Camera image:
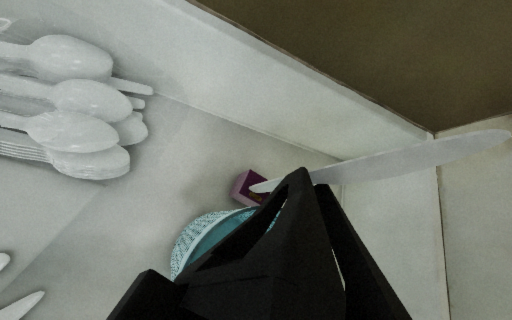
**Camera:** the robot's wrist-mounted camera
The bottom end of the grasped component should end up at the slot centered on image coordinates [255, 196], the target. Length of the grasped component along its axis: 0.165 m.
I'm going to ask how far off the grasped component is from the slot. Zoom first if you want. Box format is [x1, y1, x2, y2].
[210, 130, 310, 230]
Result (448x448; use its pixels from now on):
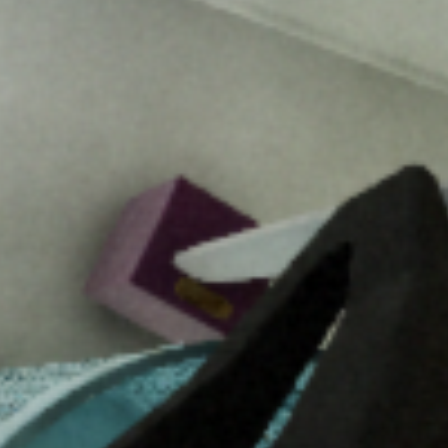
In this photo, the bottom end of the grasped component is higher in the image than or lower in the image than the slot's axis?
higher
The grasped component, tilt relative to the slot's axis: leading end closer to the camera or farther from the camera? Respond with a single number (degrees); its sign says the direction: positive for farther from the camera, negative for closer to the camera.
0
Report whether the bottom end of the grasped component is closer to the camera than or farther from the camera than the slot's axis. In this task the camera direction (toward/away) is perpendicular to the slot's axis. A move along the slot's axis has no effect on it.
closer
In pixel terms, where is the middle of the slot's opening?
(204, 298)
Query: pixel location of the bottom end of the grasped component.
(188, 269)
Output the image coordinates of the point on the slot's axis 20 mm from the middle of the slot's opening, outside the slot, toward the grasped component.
(246, 293)
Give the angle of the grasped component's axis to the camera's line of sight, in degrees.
23
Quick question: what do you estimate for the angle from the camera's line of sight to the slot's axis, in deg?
24
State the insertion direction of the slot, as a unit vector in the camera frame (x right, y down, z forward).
[-0.41, 0.21, 0.89]
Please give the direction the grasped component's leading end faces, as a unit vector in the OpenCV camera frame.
[-0.40, 0.20, 0.89]
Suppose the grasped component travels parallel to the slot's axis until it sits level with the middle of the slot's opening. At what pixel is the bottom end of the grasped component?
(187, 269)
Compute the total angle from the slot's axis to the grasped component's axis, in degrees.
1
